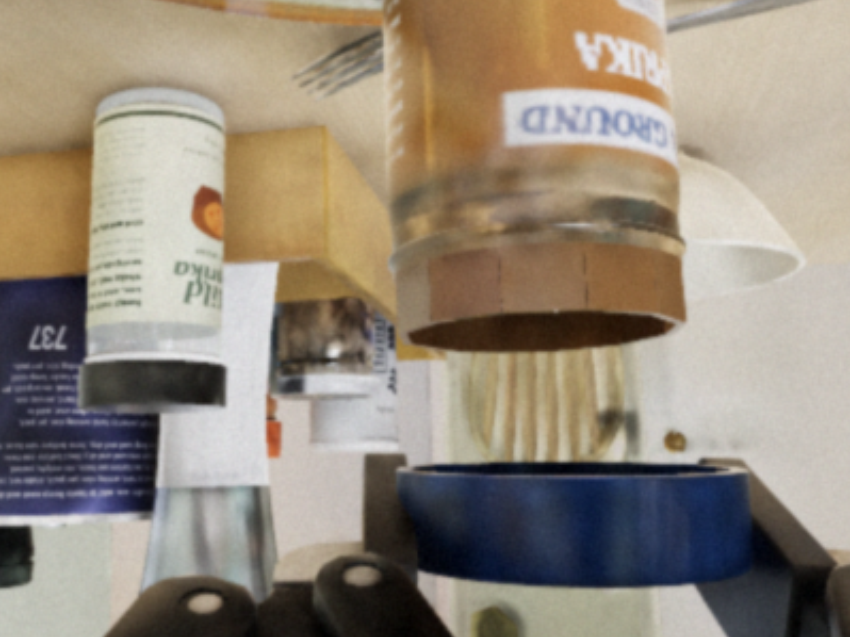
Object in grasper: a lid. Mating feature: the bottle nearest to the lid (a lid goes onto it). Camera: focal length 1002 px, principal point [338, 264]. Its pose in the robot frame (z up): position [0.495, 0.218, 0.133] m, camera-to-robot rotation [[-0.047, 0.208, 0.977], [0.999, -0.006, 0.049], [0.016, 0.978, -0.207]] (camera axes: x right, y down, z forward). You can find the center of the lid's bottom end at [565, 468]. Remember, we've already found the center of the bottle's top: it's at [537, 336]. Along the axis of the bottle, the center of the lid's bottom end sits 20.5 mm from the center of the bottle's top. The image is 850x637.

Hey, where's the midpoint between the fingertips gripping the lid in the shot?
[542, 503]

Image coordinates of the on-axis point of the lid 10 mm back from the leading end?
[568, 537]

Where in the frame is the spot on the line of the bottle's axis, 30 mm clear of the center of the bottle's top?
[548, 532]

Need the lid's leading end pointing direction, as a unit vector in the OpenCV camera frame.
[-0.01, -0.99, 0.16]

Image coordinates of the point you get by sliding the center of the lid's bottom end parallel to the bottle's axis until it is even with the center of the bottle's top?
[557, 331]

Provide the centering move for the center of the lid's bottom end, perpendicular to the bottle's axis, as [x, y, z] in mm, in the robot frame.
[4.6, -2.0, 0.0]

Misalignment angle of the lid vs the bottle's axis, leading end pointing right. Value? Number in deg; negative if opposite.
1

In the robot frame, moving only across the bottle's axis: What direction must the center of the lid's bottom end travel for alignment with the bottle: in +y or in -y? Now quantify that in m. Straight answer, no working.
-y, 0.0020 m

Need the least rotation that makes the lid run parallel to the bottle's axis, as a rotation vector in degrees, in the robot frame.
[0, -3, 0]

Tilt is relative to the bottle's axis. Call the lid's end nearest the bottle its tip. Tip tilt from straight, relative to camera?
3° toward the camera.

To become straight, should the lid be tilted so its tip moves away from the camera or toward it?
It should be tilted so its tip moves away from the camera.

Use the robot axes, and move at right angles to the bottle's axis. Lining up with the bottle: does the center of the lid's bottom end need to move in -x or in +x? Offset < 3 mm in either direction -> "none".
+x

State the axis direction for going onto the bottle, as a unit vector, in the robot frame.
[0.00, 0.00, -1.00]

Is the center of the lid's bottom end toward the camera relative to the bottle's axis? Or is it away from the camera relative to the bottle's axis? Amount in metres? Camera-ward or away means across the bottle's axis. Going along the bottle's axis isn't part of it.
Unclear from this view: probably between 0.0130 m toward and 0.0020 m toward. A closer look or another angle would help.
